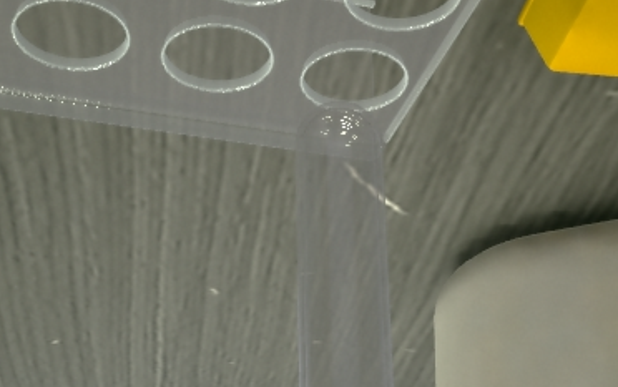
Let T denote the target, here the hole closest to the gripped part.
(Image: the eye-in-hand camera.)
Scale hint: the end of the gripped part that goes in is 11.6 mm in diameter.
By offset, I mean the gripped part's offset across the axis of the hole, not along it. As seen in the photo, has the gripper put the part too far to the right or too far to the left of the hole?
It has put it too far to the left.
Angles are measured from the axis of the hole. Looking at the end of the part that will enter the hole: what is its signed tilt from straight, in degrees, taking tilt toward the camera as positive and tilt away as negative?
10.3°
